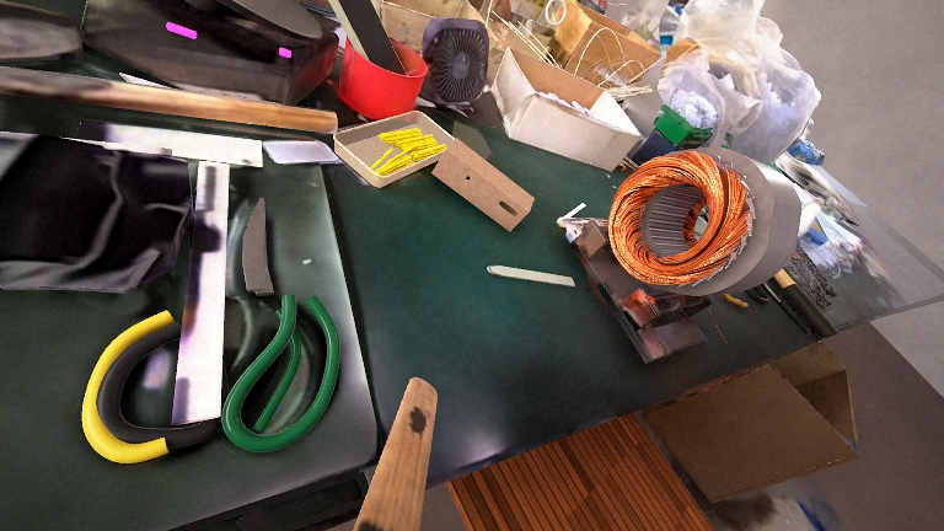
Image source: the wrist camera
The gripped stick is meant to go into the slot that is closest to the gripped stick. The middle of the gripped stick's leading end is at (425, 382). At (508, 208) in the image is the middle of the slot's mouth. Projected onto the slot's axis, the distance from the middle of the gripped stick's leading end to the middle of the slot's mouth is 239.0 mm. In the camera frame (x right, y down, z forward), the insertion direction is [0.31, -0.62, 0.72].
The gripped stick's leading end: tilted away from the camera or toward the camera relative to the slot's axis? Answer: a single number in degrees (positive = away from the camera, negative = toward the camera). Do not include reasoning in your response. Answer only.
28
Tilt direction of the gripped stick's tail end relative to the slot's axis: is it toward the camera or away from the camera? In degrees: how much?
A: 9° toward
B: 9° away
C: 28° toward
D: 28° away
C
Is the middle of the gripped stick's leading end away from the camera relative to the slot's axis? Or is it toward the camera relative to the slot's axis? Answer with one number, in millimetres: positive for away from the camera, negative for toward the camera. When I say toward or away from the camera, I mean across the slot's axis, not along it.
-1
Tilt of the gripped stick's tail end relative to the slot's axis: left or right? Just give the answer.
right
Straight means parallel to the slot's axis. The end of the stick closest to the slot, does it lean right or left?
It leans left.
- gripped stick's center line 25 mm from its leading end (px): (419, 406)
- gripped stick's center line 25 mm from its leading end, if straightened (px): (409, 415)
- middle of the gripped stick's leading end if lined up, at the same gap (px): (427, 384)
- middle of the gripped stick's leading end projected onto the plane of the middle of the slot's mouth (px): (507, 207)
